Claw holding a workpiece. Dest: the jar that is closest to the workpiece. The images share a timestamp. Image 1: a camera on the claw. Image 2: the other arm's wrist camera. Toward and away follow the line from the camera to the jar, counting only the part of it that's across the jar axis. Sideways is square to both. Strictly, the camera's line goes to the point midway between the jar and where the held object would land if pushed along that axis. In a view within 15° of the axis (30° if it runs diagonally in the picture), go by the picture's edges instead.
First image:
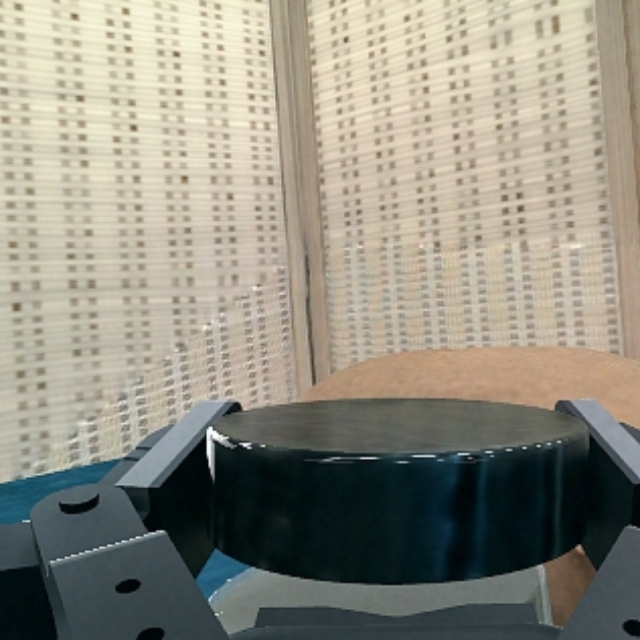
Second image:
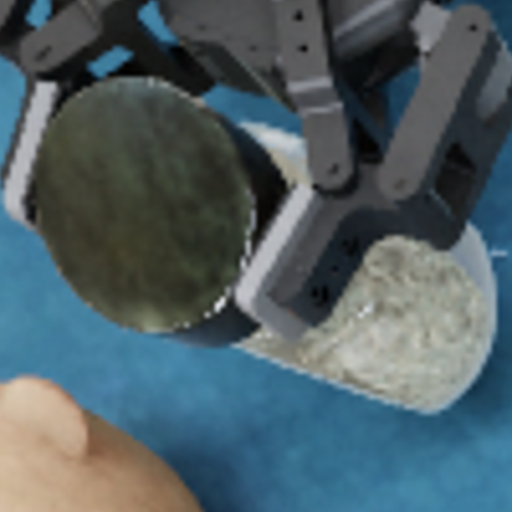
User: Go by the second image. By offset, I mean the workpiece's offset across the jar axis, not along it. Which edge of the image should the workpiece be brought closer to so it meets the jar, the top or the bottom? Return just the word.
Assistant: top

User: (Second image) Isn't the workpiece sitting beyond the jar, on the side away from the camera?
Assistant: Yes

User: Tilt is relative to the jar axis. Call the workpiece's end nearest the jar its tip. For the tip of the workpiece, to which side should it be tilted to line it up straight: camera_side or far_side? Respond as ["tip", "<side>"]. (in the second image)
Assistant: ["tip", "far_side"]
